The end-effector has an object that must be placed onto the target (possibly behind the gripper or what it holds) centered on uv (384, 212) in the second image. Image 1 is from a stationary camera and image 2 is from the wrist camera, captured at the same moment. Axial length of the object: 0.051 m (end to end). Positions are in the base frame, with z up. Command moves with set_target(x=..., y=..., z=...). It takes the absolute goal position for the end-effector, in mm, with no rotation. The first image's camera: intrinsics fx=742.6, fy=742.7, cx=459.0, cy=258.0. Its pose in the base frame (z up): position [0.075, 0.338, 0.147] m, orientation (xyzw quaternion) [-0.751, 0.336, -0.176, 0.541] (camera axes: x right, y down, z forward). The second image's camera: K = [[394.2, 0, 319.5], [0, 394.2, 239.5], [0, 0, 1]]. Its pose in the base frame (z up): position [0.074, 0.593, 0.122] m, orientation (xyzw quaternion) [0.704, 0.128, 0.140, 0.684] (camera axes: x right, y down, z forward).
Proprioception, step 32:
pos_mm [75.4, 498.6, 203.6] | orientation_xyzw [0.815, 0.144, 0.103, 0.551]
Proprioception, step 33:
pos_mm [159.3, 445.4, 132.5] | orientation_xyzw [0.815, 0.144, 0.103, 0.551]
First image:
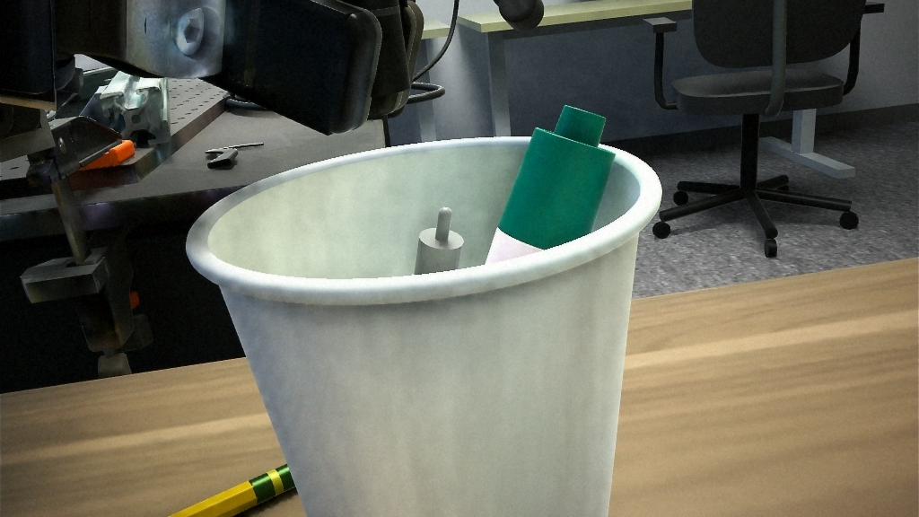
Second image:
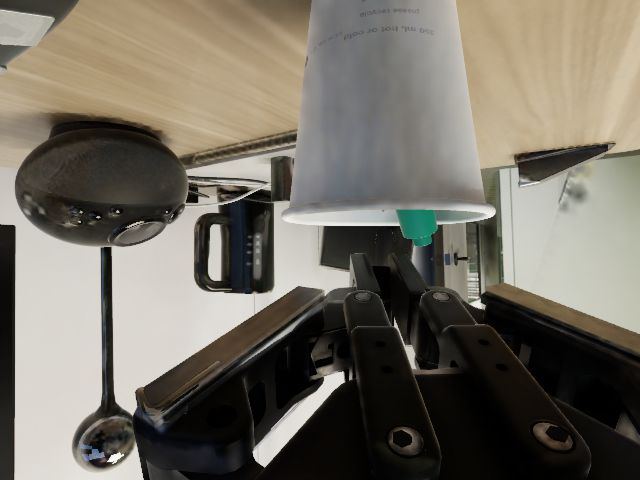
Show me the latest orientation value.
[0.815, 0.144, 0.103, 0.551]

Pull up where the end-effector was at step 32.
[75.4, 498.6, 203.6]
